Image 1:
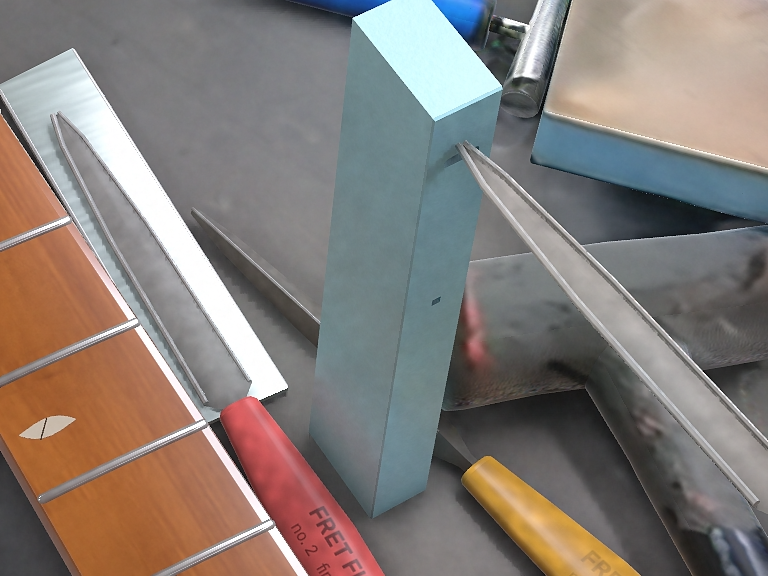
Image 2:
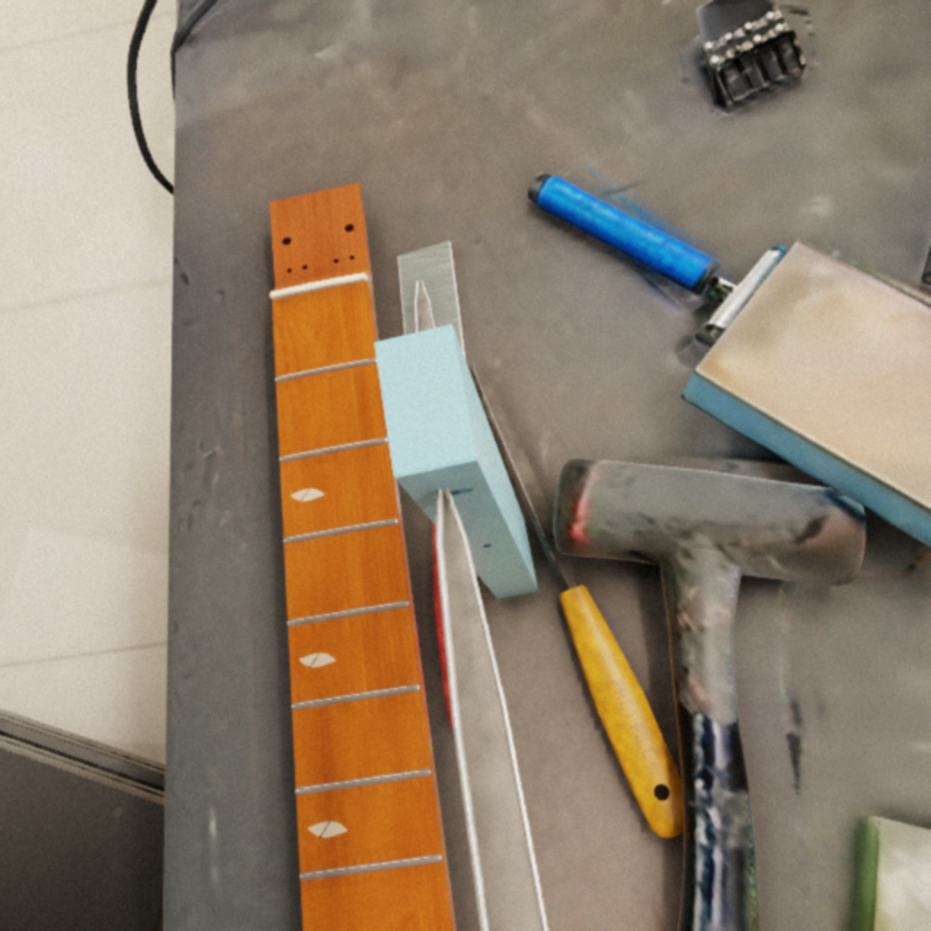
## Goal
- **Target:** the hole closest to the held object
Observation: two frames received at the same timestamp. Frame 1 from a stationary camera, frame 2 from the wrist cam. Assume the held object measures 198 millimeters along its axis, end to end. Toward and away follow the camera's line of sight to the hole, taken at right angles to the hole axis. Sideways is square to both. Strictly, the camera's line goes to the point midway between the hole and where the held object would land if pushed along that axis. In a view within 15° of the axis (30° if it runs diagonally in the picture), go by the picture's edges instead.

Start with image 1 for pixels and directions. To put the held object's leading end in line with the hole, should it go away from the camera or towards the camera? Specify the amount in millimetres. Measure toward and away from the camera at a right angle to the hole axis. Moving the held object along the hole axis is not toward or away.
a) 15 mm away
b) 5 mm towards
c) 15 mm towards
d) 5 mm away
d

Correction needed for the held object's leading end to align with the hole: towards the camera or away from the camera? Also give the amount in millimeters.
5 mm away

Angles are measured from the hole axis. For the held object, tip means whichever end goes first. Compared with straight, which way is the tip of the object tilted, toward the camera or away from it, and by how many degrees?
Away from the camera, 5.2°

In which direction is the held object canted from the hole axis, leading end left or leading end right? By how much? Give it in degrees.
3.3 degrees left

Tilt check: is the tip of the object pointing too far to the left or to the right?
left

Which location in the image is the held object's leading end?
(460, 143)

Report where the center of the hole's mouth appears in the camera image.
(461, 155)

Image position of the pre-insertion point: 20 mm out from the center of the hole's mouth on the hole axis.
(519, 228)

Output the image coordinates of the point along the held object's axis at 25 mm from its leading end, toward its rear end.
(536, 226)

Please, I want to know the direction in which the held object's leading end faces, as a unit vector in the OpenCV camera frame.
[-0.56, -0.66, 0.51]

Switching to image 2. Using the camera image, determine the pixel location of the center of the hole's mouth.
(453, 493)

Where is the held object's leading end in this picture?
(442, 489)

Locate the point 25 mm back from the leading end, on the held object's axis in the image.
(462, 611)

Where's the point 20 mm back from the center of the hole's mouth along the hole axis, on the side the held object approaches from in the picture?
(469, 588)

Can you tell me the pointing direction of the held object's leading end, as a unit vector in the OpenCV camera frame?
[-0.16, -0.89, 0.43]

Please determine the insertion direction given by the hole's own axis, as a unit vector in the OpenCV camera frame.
[-0.17, -0.93, 0.33]

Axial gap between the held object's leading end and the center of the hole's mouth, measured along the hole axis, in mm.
0 mm

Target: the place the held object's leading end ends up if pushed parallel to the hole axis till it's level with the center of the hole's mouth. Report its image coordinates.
(442, 487)

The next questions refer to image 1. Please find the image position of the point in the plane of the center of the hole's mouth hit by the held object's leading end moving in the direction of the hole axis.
(459, 142)

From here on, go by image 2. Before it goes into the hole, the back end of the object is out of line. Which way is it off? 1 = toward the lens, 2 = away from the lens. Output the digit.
1

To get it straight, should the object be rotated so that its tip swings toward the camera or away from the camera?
Toward the camera
